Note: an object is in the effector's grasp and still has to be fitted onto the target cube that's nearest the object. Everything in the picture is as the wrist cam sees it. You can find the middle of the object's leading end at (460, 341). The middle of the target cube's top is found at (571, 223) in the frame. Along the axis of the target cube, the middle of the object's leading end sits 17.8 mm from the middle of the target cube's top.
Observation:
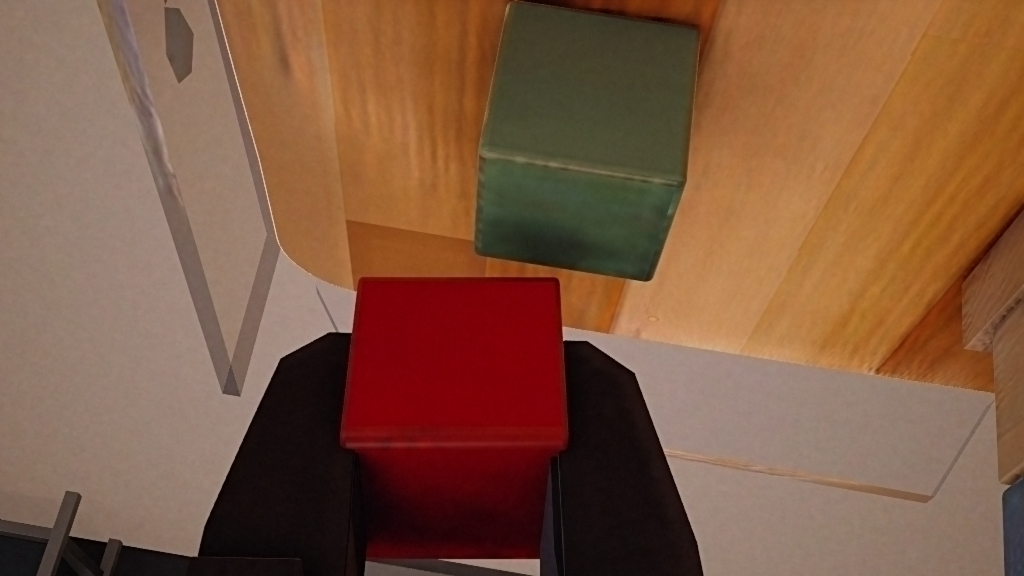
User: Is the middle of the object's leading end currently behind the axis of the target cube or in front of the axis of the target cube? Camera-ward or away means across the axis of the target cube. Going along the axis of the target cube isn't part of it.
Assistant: Behind
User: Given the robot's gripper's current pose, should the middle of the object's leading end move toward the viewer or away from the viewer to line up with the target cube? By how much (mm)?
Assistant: Toward, 9.5 mm
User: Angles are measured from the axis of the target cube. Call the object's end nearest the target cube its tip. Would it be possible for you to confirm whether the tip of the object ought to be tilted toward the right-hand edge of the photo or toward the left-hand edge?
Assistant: It ought to be tilted toward the right-hand edge.
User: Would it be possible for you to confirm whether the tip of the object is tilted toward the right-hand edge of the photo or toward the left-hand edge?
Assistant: It is tilted toward the left-hand edge.
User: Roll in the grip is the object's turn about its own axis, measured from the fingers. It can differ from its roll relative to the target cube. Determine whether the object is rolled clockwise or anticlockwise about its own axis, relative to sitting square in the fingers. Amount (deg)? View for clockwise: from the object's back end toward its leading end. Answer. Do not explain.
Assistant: Anticlockwise, 1°
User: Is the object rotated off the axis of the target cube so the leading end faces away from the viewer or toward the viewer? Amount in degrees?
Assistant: Away, 16°
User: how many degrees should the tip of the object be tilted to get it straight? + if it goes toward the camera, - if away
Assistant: +16°
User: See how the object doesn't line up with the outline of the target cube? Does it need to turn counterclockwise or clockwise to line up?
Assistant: clockwise
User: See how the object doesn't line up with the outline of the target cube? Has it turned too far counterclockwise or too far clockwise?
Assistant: counterclockwise
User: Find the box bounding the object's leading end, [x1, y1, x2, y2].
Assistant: [358, 270, 559, 403]
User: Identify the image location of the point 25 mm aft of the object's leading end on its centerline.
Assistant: (457, 481)
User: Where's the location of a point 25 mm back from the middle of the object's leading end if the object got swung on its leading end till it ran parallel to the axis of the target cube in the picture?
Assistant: (429, 501)
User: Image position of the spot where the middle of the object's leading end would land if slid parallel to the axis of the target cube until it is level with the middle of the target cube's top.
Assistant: (479, 240)
